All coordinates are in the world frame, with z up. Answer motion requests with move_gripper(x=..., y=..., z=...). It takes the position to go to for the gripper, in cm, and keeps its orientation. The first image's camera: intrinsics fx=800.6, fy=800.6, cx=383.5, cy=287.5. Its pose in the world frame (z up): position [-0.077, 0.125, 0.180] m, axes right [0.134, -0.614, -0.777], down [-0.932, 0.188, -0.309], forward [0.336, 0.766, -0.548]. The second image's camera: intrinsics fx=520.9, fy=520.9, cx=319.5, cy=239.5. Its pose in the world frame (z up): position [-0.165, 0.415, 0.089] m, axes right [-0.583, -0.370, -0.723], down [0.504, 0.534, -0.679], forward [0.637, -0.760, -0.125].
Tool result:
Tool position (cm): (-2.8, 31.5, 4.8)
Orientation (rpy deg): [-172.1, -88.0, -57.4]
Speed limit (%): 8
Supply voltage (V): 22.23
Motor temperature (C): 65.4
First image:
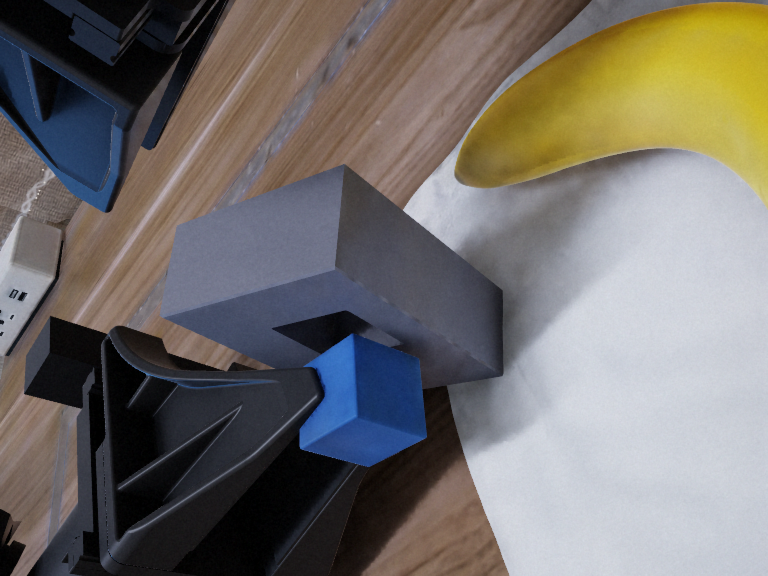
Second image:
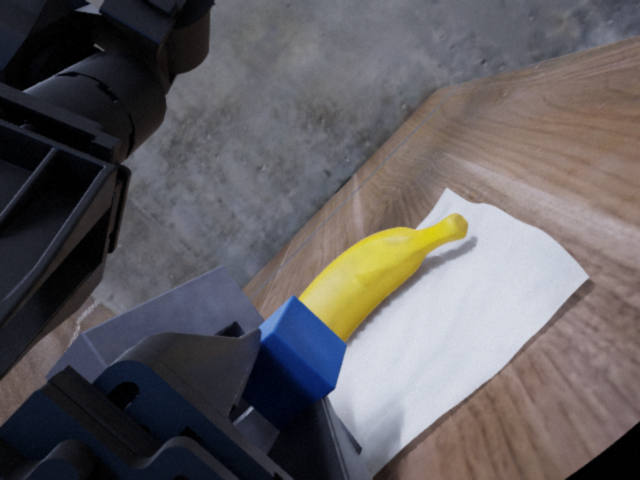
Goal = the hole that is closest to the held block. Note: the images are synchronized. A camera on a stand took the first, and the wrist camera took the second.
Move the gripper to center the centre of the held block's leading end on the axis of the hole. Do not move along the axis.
move_gripper(x=-2.8, y=31.4, z=5.7)
